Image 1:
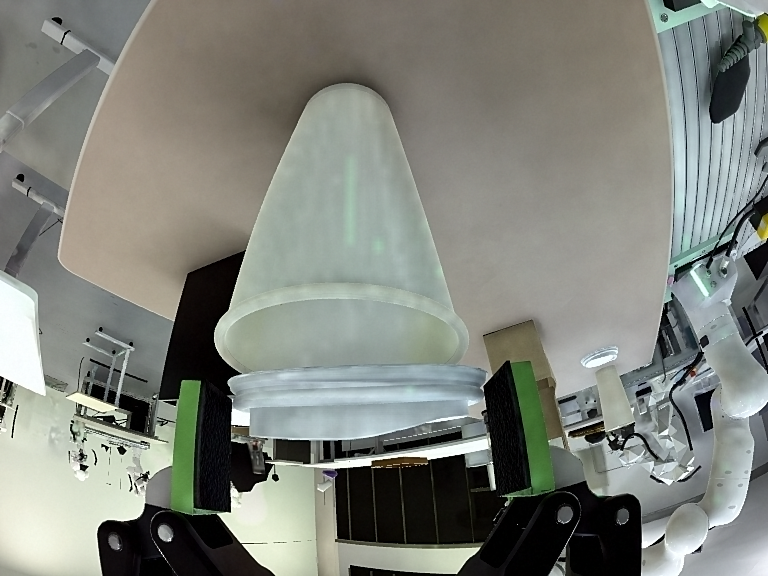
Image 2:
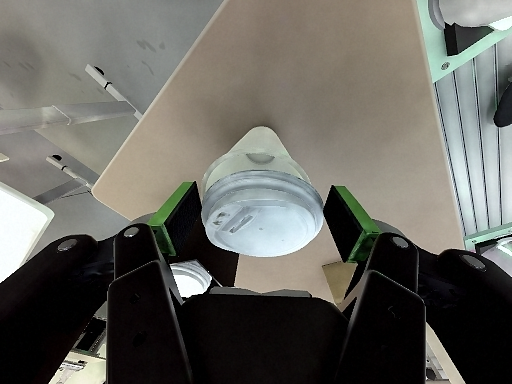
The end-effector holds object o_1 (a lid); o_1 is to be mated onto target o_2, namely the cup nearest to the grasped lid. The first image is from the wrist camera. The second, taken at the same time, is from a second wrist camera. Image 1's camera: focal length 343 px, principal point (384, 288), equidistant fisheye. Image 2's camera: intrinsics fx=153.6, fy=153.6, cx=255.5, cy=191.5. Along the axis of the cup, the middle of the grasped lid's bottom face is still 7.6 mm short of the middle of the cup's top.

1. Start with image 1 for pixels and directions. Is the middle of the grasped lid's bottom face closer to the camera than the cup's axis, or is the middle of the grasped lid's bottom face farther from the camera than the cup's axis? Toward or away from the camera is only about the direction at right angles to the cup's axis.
farther
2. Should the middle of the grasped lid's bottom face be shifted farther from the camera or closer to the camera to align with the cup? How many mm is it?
8 mm closer
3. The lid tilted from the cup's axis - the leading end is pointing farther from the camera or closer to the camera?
closer
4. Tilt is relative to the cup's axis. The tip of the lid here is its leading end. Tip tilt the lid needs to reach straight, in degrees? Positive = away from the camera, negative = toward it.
+10°
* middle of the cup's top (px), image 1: (342, 362)
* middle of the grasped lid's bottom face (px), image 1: (358, 389)
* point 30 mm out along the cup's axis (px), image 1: (343, 447)
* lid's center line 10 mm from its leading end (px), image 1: (359, 416)
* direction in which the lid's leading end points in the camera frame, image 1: [-0.06, -0.91, 0.41]
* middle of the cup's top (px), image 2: (255, 203)
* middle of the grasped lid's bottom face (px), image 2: (261, 218)
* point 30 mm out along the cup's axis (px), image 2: (252, 232)
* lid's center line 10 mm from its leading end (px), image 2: (261, 228)
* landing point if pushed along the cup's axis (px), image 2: (261, 211)
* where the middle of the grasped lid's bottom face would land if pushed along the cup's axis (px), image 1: (357, 369)
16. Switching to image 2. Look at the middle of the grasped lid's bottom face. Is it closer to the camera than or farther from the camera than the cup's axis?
farther
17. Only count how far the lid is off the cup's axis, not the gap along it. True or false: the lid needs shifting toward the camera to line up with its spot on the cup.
True
